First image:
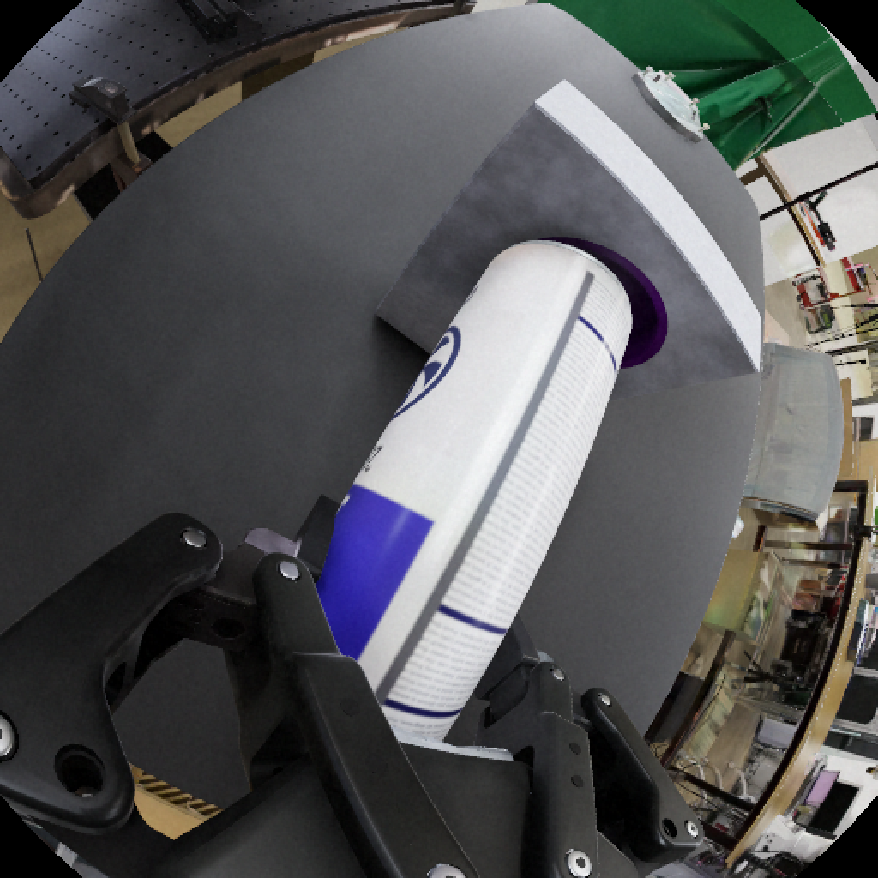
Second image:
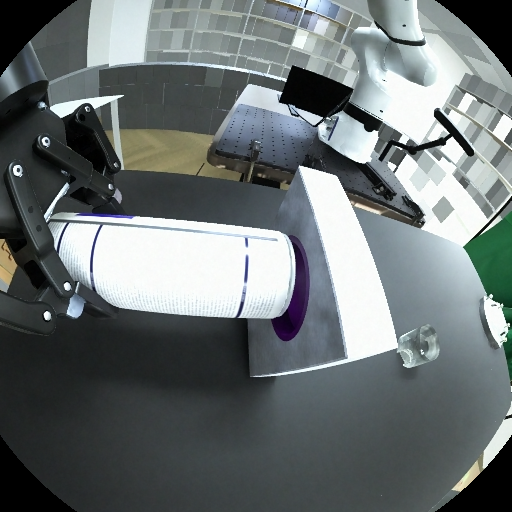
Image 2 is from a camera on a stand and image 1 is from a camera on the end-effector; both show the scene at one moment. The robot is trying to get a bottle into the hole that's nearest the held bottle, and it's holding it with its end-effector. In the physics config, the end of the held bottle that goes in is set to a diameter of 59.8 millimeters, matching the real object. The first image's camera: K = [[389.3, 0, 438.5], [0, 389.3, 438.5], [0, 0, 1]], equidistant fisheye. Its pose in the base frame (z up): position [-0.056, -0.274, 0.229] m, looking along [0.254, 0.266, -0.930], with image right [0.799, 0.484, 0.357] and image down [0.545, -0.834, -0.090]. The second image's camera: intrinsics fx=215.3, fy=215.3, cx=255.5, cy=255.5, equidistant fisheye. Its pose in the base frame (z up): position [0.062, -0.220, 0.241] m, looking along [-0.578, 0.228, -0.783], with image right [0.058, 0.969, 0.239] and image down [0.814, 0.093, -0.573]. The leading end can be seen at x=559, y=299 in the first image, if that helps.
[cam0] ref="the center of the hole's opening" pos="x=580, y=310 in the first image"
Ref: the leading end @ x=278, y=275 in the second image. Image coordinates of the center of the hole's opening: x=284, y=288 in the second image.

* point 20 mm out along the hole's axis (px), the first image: x=564, y=346
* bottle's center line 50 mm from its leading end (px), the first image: x=509, y=402
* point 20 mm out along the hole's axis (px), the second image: x=255, y=286
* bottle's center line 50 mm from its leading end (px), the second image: x=205, y=269
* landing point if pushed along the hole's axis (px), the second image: x=282, y=275
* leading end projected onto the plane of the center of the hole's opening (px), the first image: x=561, y=294
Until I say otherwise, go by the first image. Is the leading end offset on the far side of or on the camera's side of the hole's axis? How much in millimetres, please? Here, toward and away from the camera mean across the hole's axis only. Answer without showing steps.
camera's side, 4 mm
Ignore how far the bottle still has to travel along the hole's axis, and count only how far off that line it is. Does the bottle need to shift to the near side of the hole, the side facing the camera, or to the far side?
far
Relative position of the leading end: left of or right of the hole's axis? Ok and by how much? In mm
left, 10 mm
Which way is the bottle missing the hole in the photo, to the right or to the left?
It's missing it to the left.
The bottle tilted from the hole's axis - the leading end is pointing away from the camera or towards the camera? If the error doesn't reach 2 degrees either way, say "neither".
neither
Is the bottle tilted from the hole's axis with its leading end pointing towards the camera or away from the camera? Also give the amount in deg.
0 degrees
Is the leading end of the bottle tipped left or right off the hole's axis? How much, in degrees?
left, 1 degree
